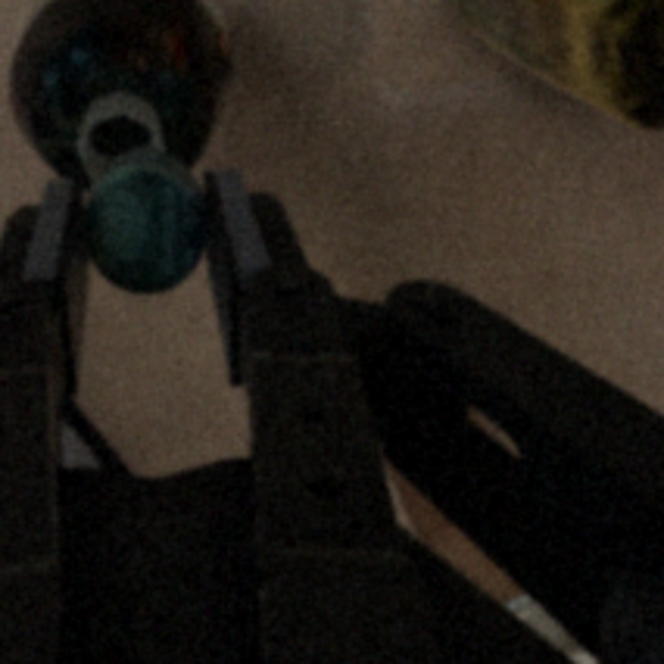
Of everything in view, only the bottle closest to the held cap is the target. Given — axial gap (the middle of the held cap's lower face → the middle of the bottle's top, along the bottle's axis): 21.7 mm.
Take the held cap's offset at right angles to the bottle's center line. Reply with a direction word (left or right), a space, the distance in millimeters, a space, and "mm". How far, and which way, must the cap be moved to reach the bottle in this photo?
left 5.2 mm

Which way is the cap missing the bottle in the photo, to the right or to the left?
It's missing it to the right.

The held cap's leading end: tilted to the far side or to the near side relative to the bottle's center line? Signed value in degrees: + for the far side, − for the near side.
12

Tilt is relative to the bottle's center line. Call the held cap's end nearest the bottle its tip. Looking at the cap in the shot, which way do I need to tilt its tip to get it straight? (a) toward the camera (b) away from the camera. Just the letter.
a

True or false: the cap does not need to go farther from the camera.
True

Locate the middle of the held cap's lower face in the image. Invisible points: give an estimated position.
(145, 207)

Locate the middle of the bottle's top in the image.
(120, 149)

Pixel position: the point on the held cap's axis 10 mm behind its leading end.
(144, 223)

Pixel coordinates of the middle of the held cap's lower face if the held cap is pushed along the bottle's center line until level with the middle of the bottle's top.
(143, 162)

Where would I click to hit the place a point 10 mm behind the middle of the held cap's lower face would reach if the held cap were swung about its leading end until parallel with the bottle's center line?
(146, 233)
